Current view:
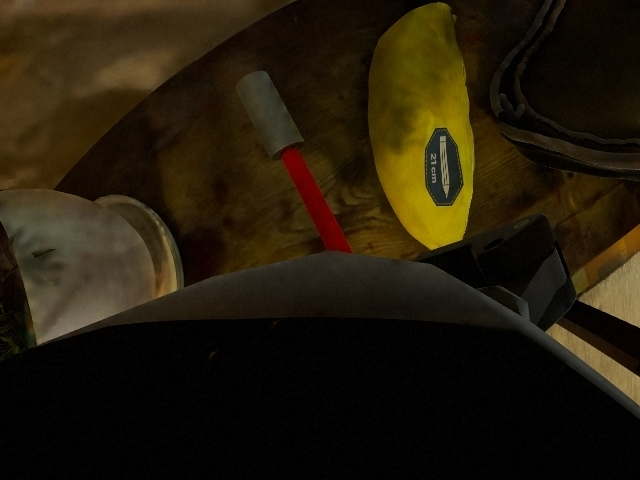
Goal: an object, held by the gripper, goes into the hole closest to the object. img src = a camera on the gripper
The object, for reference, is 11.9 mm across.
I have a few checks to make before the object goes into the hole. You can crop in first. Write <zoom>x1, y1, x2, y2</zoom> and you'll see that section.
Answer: <zoom>240, 130, 340, 230</zoom>
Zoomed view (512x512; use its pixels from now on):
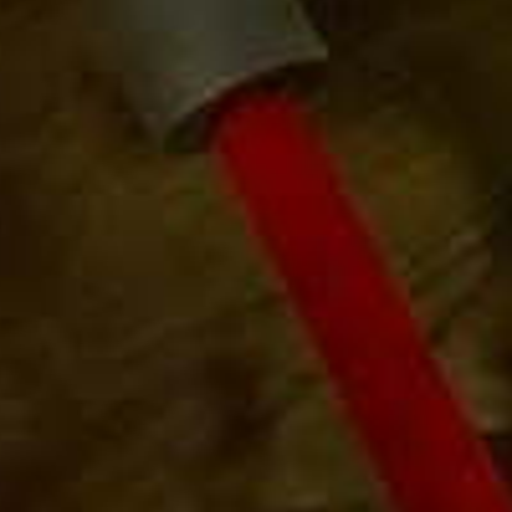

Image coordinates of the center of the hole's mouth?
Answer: [246, 109]

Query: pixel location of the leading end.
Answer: [251, 115]

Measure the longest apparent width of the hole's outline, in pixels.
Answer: 106

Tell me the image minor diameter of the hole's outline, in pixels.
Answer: 29

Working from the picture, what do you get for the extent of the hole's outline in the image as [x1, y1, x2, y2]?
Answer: [198, 81, 293, 136]

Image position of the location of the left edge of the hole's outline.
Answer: [198, 134]

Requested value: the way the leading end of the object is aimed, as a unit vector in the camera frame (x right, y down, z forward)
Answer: [-0.42, -0.84, 0.34]

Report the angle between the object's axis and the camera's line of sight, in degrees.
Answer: 53

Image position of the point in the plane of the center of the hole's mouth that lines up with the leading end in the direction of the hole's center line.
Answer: [243, 99]

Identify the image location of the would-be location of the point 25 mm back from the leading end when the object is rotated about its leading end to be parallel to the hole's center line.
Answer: [340, 288]

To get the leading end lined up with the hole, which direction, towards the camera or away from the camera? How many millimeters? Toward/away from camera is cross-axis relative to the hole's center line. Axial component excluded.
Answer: Unclear from this view: somewhere between 4.0 mm towards and 7.0 mm away. A closer look or another angle would help.

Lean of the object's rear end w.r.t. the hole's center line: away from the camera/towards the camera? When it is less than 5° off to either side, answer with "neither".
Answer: towards

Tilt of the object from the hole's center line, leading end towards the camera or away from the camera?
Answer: away
